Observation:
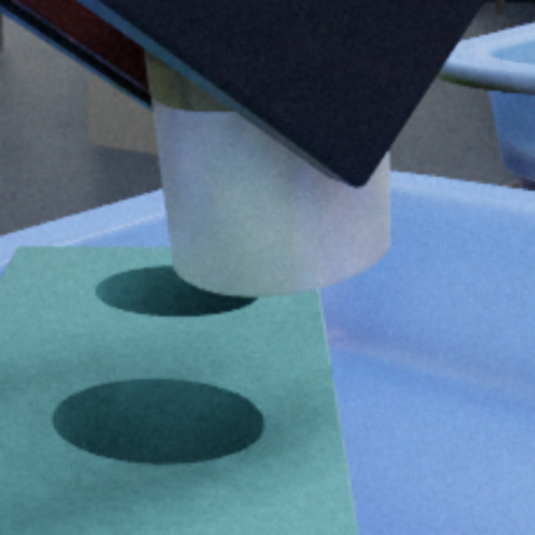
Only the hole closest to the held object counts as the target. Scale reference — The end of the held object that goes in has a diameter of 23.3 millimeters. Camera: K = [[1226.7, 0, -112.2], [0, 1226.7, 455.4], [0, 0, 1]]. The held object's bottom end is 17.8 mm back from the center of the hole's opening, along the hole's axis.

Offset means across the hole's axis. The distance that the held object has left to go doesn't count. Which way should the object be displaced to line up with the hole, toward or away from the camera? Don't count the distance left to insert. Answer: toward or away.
toward
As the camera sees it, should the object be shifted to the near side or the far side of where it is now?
the near side
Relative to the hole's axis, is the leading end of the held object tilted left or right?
Right
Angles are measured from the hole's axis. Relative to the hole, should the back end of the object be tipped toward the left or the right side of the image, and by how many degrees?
Toward the right side, 8 degrees
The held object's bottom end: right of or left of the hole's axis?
Right
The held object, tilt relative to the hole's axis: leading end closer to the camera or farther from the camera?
Farther
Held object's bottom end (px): (279, 249)
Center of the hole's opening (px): (157, 418)
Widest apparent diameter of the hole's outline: 212 px
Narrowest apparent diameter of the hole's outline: 85 px
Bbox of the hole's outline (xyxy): [52, 378, 264, 464]
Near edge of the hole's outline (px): (150, 464)
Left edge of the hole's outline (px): (52, 414)
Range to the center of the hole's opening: 14.4 cm
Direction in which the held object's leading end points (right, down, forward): [0.23, 0.83, 0.51]
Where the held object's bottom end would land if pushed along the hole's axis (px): (268, 397)
